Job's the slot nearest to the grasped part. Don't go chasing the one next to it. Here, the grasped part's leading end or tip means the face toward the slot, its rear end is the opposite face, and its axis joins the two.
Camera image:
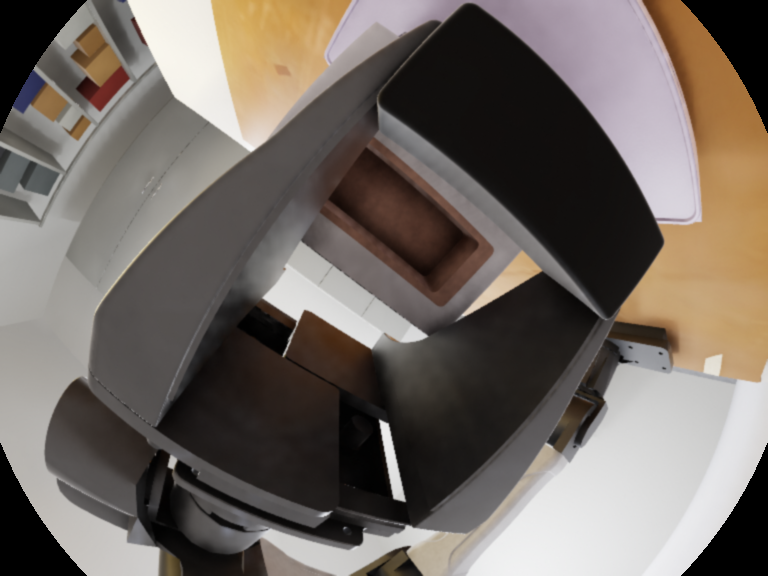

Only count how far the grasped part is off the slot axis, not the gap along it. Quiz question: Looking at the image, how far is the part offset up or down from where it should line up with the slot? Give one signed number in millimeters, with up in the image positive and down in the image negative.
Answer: +14 mm
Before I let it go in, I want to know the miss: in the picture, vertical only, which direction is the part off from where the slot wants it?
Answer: Up
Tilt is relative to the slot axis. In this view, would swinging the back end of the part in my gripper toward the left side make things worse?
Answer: Yes
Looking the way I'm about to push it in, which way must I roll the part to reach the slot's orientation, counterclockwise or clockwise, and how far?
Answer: Clockwise, 4°.
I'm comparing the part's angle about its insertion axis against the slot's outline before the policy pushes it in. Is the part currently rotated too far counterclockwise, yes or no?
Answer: Yes.
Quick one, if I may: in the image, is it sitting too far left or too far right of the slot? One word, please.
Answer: right
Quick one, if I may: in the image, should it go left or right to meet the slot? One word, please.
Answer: left
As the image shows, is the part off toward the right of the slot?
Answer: Yes
